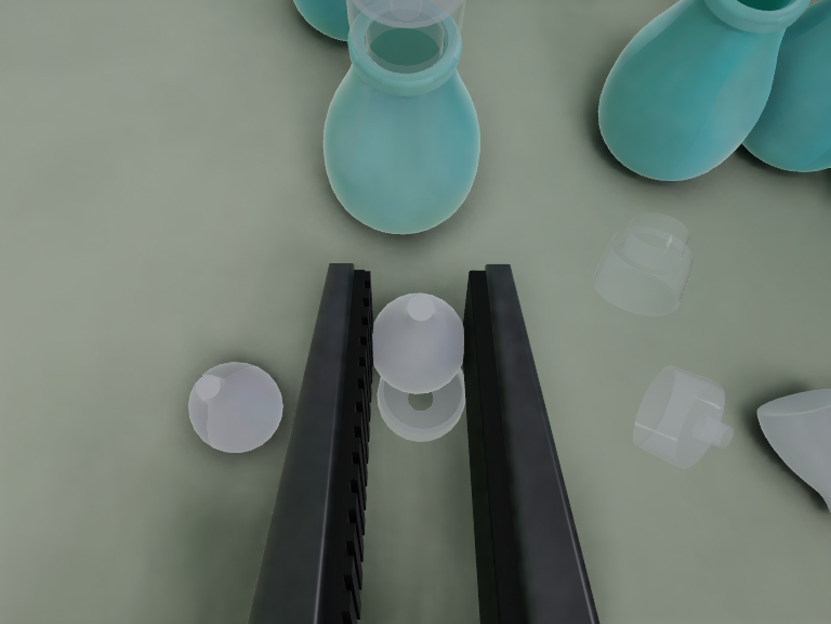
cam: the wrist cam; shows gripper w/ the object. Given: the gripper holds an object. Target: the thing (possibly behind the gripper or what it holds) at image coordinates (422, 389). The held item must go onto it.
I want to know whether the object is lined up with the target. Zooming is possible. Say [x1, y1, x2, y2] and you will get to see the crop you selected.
[320, 270, 550, 500]
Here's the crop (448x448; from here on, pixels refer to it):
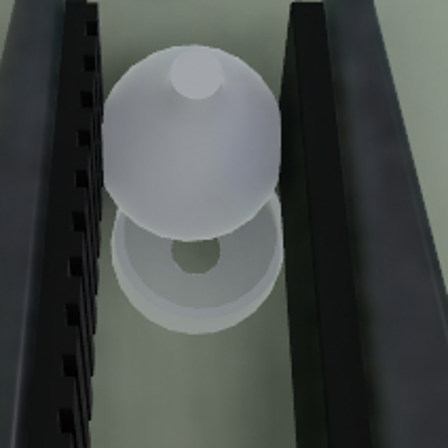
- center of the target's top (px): [200, 231]
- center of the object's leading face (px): [189, 152]
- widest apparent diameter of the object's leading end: 185 px
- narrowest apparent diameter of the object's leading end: 176 px
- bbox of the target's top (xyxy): [113, 148, 286, 318]
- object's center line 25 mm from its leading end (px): [197, 77]
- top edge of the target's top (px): [200, 147]
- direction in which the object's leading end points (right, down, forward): [-0.02, 0.32, 0.95]
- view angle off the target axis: 12 degrees
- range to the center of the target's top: 13.4 cm

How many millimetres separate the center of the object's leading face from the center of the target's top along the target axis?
Hard to tell when looking along the axis: probably 0 to 13 mm. A look from the side would help.
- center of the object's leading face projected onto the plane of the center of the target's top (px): [187, 167]

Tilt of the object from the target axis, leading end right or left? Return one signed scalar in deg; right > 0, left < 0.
1

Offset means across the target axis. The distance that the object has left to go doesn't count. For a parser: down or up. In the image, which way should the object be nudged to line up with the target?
down
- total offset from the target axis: 7 mm
